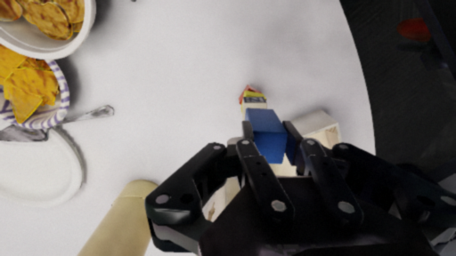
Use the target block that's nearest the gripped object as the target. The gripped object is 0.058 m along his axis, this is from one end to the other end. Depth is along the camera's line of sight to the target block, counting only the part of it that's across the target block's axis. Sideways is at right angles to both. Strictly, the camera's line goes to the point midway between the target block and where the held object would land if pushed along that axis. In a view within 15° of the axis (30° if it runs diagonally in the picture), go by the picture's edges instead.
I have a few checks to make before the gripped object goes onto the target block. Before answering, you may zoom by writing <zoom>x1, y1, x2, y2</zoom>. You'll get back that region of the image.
<zoom>200, 50, 300, 150</zoom>
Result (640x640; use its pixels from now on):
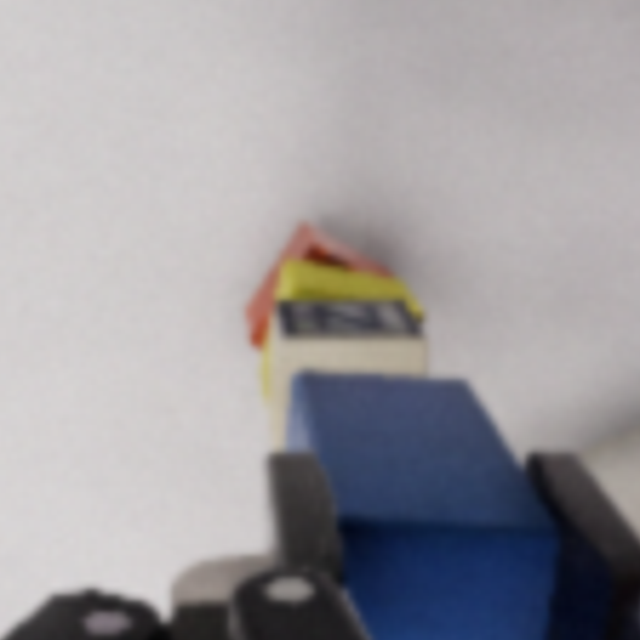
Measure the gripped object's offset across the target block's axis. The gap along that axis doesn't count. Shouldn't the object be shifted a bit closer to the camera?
No
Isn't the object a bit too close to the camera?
Yes
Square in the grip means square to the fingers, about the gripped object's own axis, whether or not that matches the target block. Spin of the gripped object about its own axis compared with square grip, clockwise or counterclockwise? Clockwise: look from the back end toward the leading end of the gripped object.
clockwise
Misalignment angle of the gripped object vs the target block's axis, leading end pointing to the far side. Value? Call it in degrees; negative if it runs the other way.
+0.1
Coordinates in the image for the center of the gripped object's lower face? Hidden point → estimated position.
[369, 455]
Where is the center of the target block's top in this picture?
[351, 405]
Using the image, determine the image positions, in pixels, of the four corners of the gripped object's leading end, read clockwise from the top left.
[290, 367], [471, 378], [444, 537], [273, 527]
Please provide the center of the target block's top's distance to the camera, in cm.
26.0 cm
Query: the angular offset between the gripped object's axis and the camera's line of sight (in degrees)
23.7
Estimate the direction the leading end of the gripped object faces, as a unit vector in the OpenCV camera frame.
[0.01, -0.41, 0.91]
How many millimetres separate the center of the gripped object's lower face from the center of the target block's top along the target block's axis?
Unclear from this far: roughly 39 to 66 mm. A closer look would settle it.
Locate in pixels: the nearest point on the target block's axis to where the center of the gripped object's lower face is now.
[385, 500]
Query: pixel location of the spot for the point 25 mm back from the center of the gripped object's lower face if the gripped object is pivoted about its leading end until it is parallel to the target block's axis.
[392, 518]
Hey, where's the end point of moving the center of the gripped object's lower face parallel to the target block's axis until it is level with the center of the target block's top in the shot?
[338, 366]
